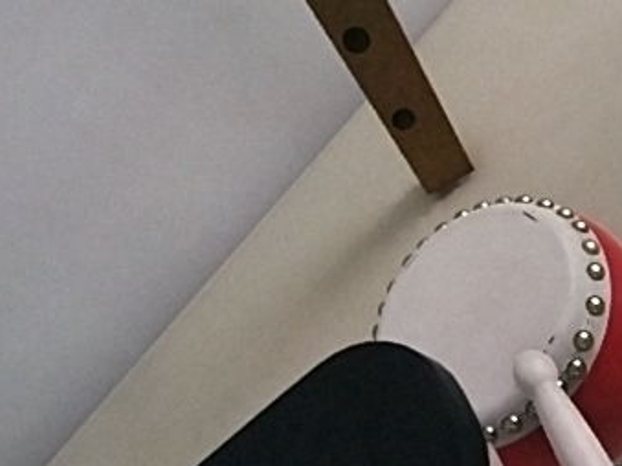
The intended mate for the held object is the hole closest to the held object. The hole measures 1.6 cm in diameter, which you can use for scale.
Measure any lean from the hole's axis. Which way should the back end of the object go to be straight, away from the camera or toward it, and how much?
Toward the camera, 5 degrees.

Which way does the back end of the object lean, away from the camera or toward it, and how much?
Away from the camera, 5 degrees.

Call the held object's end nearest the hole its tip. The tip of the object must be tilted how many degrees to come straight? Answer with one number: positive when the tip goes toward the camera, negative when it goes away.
-5°
